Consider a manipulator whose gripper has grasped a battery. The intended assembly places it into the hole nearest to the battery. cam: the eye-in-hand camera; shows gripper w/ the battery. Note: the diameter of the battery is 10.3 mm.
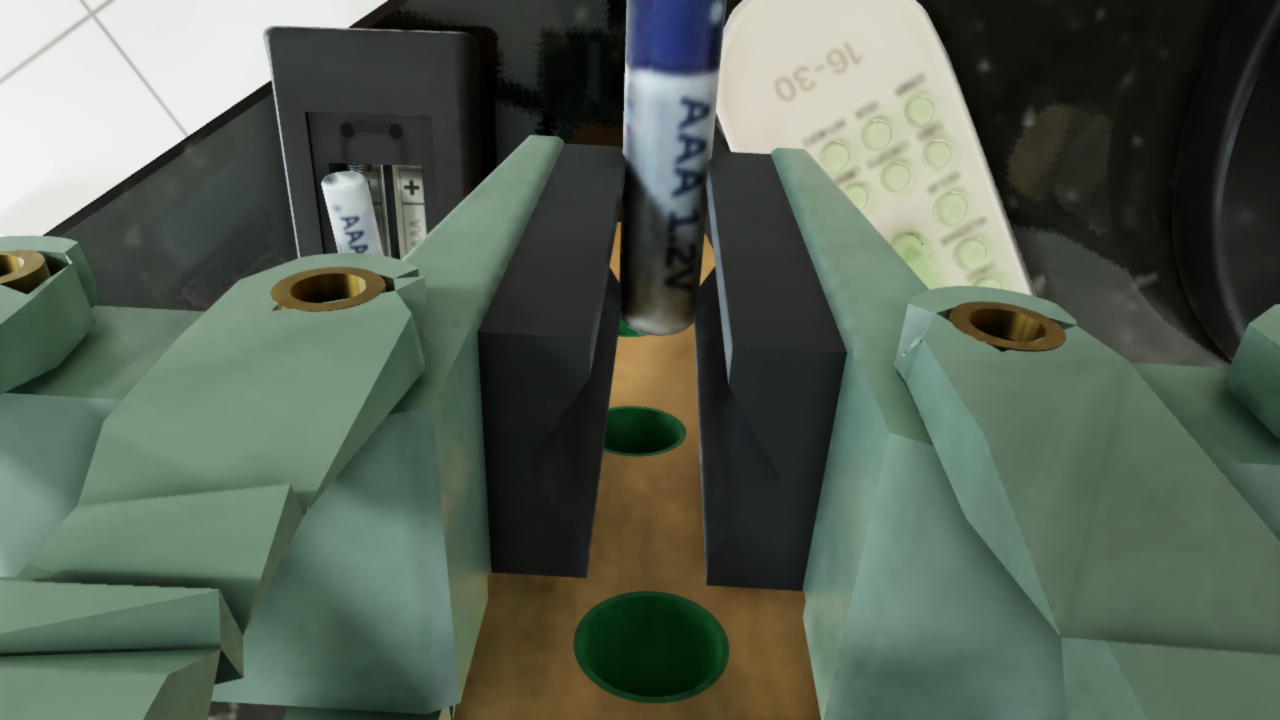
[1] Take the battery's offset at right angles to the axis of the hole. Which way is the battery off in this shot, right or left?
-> It's off to the right.

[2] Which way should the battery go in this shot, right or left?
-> It should go left.

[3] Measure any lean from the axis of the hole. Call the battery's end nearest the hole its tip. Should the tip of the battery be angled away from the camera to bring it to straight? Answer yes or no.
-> no

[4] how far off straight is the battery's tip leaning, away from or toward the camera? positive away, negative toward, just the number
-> +12°
